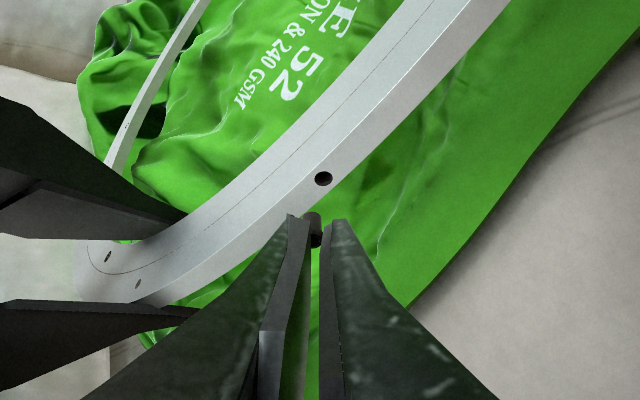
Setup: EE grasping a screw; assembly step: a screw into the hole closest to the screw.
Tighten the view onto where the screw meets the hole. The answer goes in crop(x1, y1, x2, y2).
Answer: crop(230, 140, 370, 280)
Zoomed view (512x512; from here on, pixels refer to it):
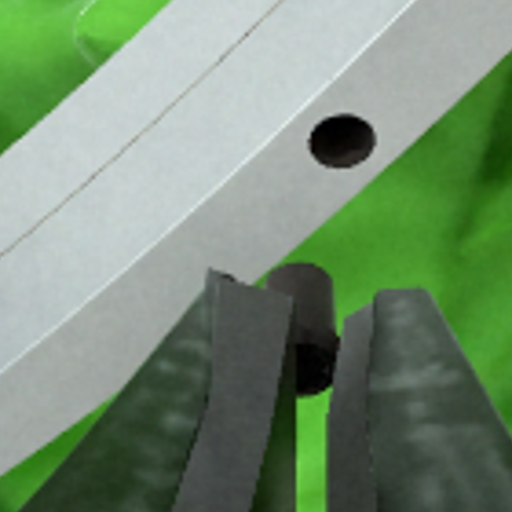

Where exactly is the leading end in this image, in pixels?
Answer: x=298, y=289

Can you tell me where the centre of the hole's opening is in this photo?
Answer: x=342, y=141

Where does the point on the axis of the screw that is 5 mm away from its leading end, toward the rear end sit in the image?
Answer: x=300, y=346

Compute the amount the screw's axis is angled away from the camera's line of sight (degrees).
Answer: 41

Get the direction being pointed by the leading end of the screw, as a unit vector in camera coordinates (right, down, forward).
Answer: [-0.03, -0.62, 0.78]

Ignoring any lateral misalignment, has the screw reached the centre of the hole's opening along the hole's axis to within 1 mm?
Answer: No

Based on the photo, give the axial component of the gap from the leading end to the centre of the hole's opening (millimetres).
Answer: 17

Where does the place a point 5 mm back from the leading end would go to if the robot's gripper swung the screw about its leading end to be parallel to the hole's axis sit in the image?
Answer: x=305, y=346

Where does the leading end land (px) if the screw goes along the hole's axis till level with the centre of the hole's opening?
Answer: x=279, y=122

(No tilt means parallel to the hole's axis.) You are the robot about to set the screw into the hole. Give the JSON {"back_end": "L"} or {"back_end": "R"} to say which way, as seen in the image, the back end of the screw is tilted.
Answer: {"back_end": "L"}

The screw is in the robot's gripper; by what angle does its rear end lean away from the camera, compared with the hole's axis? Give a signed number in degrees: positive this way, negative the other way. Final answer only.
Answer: -1

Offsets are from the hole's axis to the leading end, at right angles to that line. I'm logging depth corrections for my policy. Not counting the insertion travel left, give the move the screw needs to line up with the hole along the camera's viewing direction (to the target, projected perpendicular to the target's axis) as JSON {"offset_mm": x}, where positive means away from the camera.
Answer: {"offset_mm": 2}

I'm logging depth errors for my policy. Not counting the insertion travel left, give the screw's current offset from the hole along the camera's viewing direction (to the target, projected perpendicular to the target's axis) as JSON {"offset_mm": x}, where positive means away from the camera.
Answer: {"offset_mm": -2}
